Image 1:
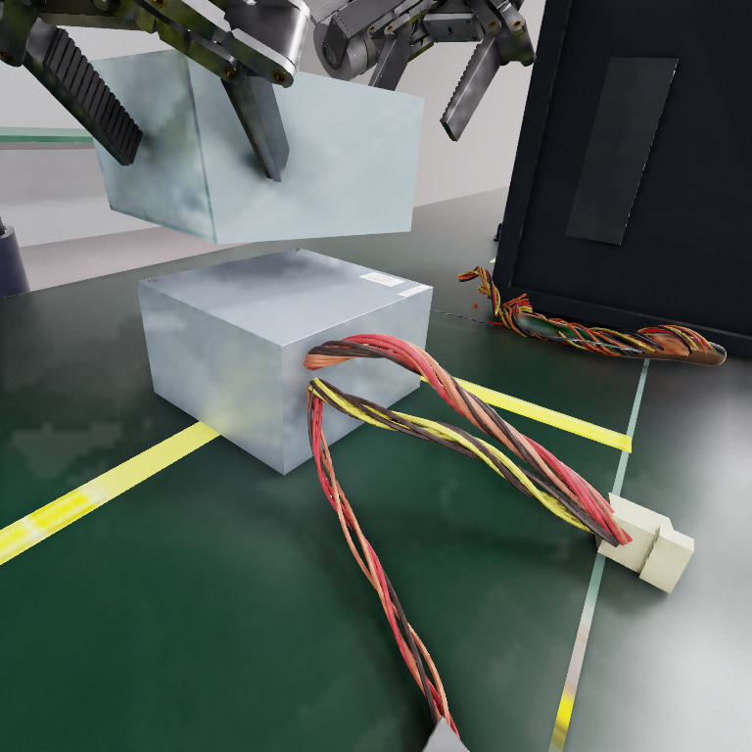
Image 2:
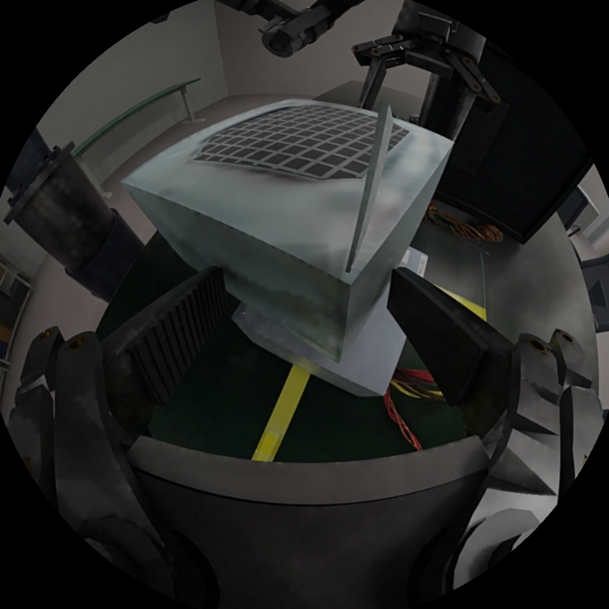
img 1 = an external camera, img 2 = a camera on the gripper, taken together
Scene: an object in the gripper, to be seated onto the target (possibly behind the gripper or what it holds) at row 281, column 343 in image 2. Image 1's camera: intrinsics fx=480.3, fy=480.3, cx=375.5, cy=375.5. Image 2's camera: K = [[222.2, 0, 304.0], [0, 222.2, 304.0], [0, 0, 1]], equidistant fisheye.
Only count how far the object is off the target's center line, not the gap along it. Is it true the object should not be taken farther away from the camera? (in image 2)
Yes
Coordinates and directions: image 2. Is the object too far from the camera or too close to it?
Too far from the camera, by 18.7 mm.
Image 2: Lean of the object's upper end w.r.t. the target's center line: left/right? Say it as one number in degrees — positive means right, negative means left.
-1
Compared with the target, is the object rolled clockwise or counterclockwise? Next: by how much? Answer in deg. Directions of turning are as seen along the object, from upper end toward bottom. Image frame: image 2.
clockwise, 6°
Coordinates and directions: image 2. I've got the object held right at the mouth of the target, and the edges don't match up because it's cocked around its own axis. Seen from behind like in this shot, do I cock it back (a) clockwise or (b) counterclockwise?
b
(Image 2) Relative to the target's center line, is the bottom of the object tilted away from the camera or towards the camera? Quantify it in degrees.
towards, 4°
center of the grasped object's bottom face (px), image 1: (263, 220)
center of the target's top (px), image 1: (292, 283)
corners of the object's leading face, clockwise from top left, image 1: (109, 209), (288, 206), (410, 231), (218, 245)
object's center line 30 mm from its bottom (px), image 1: (262, 175)
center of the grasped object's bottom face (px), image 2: (310, 232)
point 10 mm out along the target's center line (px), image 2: (345, 275)
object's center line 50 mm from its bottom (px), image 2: (311, 178)
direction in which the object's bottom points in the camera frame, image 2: [0.01, 0.46, 0.89]
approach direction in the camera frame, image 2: [0.00, 0.40, 0.92]
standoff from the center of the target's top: 35.8 mm
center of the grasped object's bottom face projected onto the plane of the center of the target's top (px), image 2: (309, 258)
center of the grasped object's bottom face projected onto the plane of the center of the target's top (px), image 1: (265, 269)
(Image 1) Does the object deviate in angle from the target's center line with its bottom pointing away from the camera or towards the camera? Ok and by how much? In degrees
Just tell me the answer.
towards, 4°
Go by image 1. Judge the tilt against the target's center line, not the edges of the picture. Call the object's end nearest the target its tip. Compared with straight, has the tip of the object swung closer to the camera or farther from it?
closer
